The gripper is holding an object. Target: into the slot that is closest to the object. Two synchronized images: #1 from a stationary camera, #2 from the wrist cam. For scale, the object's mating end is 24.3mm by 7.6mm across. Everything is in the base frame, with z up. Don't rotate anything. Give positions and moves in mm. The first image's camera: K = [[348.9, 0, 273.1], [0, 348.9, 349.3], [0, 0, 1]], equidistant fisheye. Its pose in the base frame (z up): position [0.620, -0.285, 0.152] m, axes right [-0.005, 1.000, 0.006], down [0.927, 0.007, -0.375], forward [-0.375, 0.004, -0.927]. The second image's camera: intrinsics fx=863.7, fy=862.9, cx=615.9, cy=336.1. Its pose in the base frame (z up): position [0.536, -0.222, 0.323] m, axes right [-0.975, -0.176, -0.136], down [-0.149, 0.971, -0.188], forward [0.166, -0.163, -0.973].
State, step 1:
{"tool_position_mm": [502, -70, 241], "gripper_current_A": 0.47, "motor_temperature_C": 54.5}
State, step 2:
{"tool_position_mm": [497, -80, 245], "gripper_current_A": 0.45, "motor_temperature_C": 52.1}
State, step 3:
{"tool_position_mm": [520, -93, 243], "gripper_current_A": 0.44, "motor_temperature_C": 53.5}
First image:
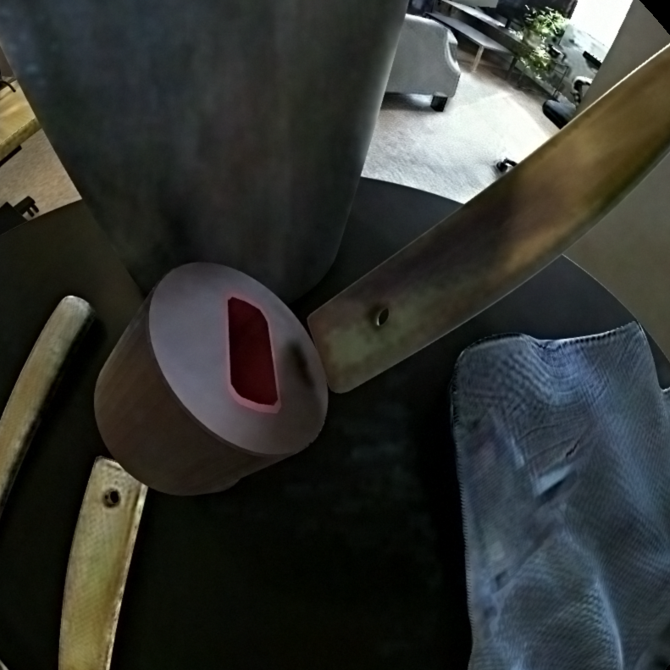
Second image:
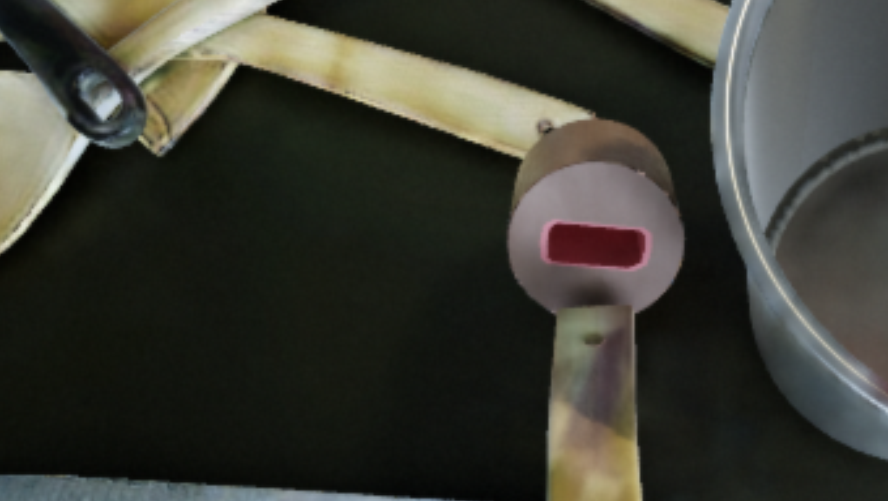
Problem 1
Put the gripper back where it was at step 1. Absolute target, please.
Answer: [502, -70, 241]
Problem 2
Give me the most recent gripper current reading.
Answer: 0.44 A
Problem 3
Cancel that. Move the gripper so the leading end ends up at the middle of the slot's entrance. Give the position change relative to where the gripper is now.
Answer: [2, -18, 10]
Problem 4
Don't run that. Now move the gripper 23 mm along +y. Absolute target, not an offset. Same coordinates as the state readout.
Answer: [520, -70, 243]
